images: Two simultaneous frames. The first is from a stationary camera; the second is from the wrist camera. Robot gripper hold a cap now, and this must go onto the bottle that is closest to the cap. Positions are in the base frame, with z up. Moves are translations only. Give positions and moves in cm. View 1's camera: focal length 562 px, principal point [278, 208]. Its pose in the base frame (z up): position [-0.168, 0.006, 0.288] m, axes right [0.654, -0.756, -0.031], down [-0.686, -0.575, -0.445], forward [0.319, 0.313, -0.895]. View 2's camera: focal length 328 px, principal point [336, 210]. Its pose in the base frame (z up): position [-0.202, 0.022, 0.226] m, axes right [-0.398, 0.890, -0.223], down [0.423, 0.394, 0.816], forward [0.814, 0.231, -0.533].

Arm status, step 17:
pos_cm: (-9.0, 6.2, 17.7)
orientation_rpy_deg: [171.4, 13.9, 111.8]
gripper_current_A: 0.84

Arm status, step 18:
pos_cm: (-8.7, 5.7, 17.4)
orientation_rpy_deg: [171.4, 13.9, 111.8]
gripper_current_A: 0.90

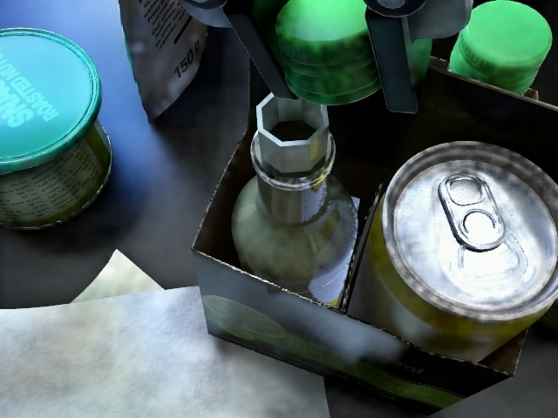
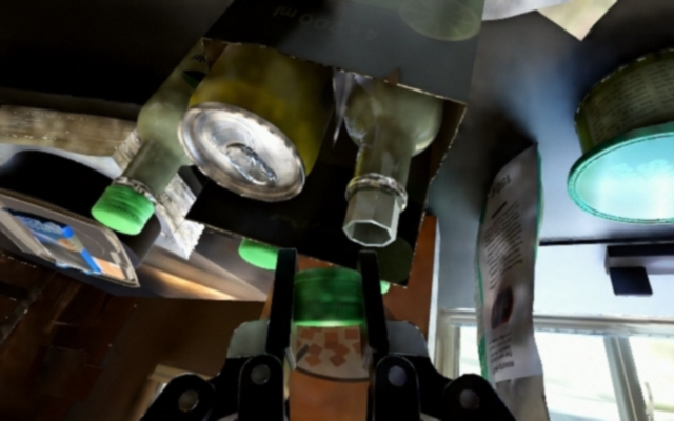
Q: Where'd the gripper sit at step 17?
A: (-9.0, 6.2, 17.7)

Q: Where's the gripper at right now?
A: (-8.7, 5.7, 17.4)

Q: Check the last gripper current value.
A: 0.90 A
